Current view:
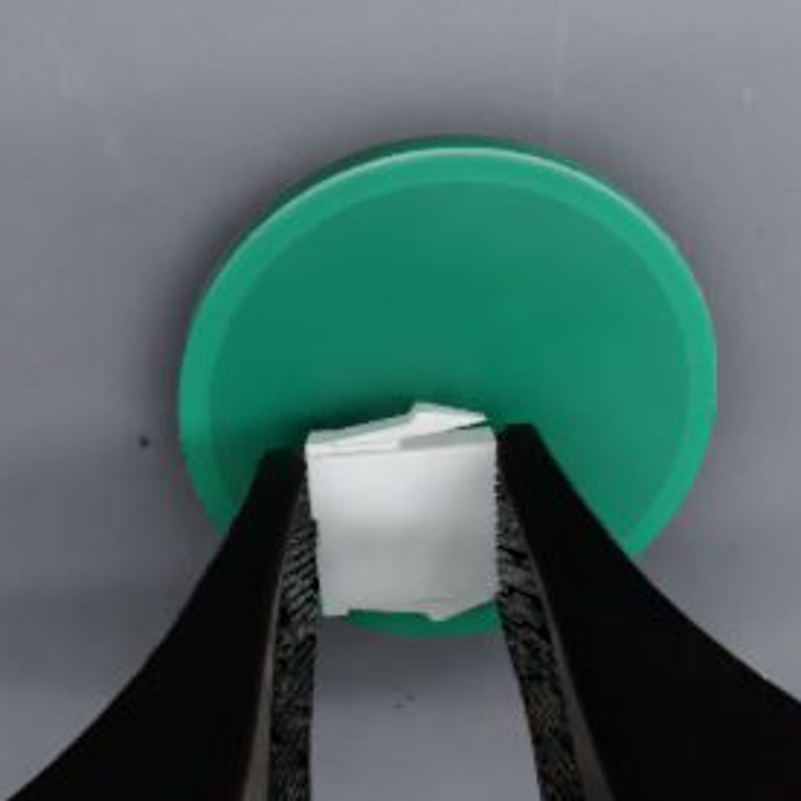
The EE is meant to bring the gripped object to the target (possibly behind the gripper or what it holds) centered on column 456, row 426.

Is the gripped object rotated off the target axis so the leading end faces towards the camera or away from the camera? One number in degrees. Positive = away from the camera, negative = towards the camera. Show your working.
If it were straight, the gripped object would be seen about 33° from end-on
It's seen about 19° from end-on
Its tail end leans 33 - 19 = 14° towards the camera, so its leading end points away from the camera
Answer: +14

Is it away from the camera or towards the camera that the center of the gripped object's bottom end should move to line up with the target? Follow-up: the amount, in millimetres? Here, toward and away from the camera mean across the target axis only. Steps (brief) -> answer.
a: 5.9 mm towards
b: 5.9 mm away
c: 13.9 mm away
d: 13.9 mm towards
Leading end at (406, 506), target at (456, 426)
Gap along the axis ≈ 10.9 mm
Pushed straight on, it lands at (402, 469)
Its miss has a component of 32.6 px away from the camera
Scale that way ≈ 5.57 px/mm
Offset = 32.6 / 5.57 = 5.9 mm
Answer: a

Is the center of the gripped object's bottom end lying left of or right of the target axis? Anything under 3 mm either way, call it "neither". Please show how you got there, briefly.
Leading end at (406, 506), target at (456, 426)
Gap along the axis ≈ 10.9 mm
Pushed straight on, it lands at (402, 469)
Its miss has a component of 60.6 px left
Scale that way ≈ 6.42 px/mm
Offset = 60.6 / 6.42 = 9.4 mm
Answer: left

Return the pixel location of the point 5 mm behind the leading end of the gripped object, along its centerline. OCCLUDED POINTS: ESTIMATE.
(407, 517)

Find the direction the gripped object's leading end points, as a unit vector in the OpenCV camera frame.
[-0.02, -0.10, 0.99]

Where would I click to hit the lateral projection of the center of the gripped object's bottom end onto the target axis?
(464, 461)

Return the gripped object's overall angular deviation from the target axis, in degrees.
14°
